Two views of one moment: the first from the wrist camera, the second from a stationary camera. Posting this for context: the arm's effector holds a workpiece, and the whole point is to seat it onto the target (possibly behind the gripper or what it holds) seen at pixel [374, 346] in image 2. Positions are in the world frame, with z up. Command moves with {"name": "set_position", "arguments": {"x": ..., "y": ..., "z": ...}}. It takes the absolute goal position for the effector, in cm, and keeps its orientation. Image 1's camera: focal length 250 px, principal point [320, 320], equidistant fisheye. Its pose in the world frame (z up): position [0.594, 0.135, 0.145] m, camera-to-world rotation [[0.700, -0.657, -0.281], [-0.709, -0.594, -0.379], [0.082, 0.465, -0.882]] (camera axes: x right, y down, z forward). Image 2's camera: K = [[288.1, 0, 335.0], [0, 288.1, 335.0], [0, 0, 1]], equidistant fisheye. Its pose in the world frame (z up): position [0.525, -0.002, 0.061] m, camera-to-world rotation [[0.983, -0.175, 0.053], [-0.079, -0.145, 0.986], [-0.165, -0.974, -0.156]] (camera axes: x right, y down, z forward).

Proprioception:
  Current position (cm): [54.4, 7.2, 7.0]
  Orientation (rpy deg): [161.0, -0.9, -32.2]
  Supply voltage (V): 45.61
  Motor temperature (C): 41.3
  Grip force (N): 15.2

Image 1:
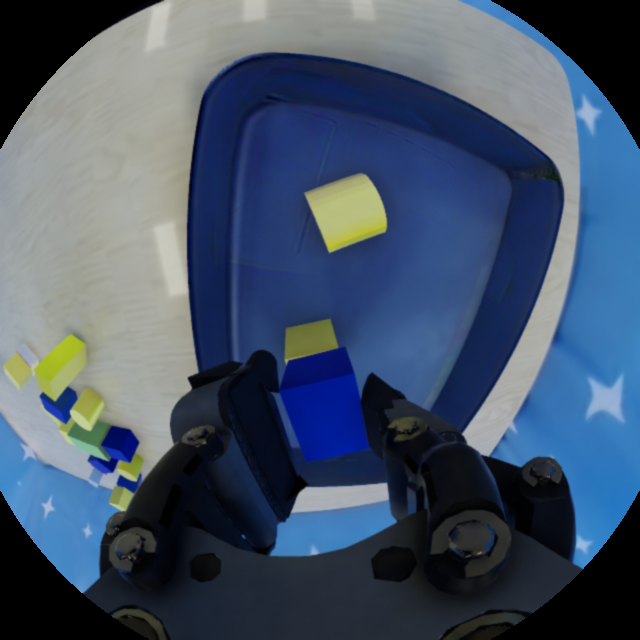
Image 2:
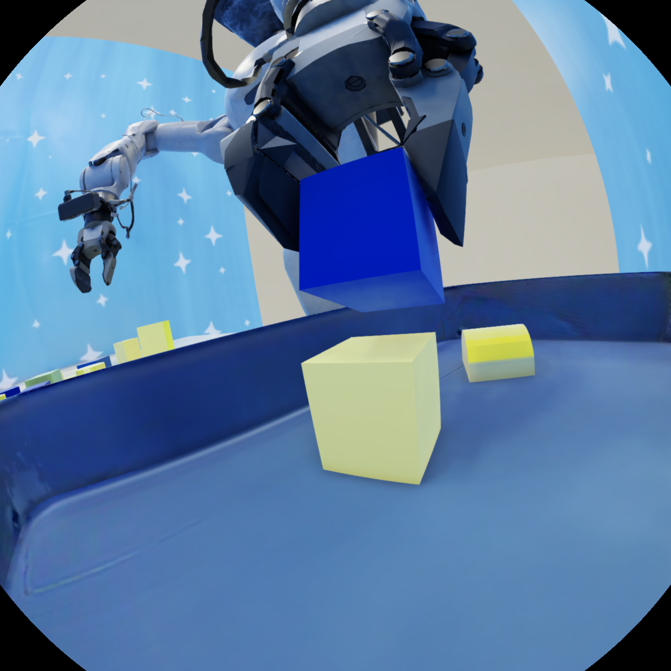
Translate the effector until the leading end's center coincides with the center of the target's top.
{"name": "set_position", "arguments": {"x": 54.0, "y": 7.2, "z": 5.8}}
